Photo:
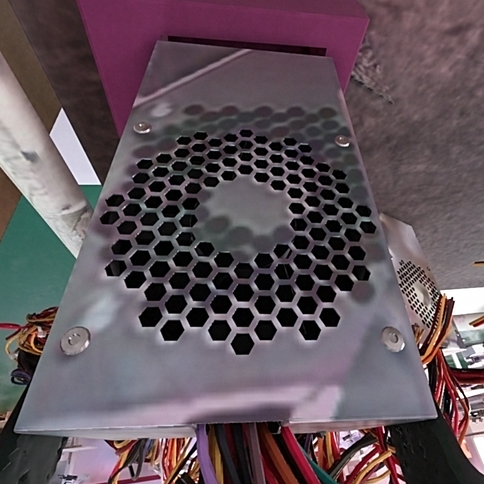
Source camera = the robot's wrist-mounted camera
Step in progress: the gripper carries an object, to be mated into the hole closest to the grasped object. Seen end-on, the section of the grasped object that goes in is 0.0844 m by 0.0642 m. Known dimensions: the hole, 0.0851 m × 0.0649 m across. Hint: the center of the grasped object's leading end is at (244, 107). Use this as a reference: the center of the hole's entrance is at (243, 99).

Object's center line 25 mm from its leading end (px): (243, 136)
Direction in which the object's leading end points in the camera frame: [-0.04, -0.81, 0.59]
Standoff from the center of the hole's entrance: 11.2 mm
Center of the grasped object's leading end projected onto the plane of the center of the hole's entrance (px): (242, 95)
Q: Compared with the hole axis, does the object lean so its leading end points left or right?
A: Right
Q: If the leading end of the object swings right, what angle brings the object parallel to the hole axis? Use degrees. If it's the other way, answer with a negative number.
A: -5
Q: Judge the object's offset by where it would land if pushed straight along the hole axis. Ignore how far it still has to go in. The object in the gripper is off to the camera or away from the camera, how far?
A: To the camera, 2.7 mm.
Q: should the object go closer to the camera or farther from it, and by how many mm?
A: farther from the camera, 2.7 mm
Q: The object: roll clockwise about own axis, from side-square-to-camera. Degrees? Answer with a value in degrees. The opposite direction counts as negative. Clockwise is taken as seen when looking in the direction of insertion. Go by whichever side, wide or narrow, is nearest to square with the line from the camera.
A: 2
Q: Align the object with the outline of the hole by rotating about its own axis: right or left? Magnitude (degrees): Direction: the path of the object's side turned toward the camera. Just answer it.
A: 1 degree right
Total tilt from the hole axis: 5 degrees
